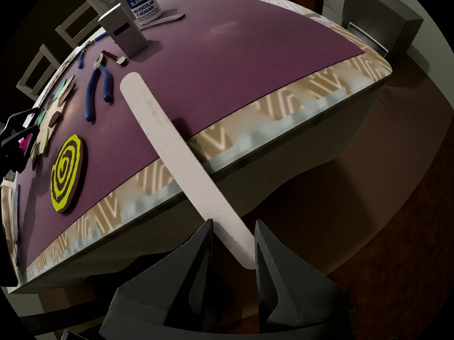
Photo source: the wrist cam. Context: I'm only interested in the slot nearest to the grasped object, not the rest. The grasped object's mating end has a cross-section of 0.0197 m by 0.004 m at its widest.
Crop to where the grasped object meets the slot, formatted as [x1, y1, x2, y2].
[70, 0, 220, 150]
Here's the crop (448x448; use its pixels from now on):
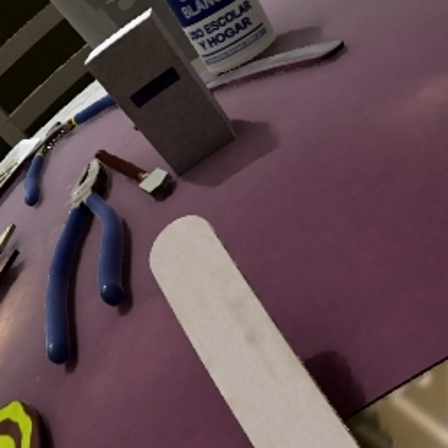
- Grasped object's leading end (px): x=170, y=228
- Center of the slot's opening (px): x=154, y=87
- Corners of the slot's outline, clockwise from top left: x=131, y=96, x=171, y=67, x=179, y=78, x=139, y=107
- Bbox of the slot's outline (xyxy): [131, 67, 179, 107]
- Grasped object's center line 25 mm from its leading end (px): x=205, y=288
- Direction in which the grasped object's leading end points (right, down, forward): [-0.58, -0.81, -0.01]

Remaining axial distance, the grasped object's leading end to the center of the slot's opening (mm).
Hard to tell at this size: about 136 to 167 mm. A closer look would help.
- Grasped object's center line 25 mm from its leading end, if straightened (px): x=175, y=279
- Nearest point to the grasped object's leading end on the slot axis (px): x=152, y=230
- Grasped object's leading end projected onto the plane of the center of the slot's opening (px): x=165, y=87

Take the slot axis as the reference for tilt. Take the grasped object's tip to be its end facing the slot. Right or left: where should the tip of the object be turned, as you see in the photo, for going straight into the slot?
right

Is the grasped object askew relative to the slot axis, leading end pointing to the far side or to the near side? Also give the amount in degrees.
14 degrees to the near side

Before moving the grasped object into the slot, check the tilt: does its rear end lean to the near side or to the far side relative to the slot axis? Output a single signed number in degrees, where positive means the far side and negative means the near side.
14
